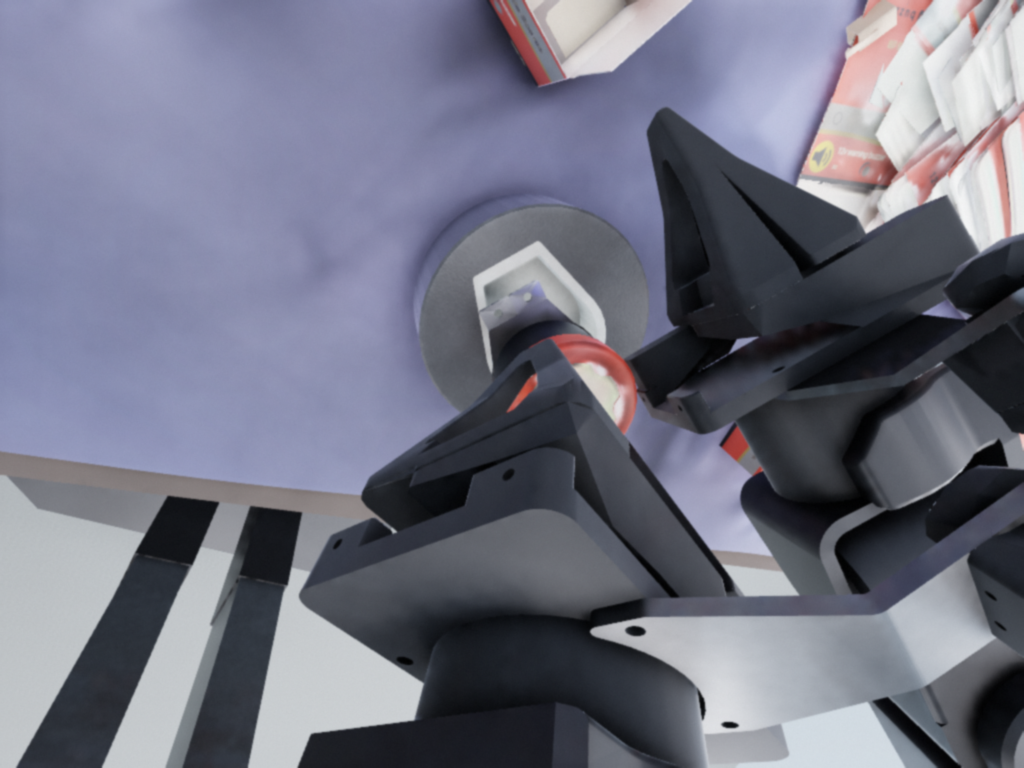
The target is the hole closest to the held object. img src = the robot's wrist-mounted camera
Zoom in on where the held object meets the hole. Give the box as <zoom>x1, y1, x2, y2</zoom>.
<zoom>350, 150, 650, 450</zoom>
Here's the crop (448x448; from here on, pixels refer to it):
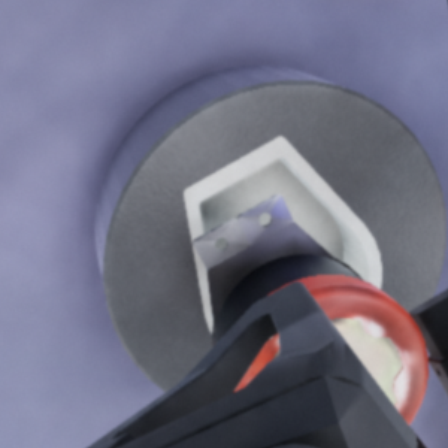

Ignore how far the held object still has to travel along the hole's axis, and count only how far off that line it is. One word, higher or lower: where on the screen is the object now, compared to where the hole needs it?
lower

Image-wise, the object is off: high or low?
Low

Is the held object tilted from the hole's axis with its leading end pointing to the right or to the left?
Right

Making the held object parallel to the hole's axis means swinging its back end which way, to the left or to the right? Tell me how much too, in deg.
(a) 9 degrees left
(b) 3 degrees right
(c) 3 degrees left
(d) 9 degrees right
b

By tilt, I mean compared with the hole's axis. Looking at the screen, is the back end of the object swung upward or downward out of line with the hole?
upward

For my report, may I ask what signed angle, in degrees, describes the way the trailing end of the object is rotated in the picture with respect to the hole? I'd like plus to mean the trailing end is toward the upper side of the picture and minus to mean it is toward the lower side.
+5°

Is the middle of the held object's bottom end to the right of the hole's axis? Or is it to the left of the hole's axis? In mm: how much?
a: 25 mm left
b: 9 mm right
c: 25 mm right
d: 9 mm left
d
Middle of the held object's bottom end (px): x=284, y=312
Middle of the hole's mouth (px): x=284, y=269
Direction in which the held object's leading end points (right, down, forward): [-0.18, -0.38, 0.91]
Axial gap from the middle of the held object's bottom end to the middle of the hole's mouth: 30 mm
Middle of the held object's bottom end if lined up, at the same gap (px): x=314, y=305
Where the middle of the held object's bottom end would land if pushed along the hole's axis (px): x=258, y=275
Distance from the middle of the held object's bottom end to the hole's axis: 9 mm
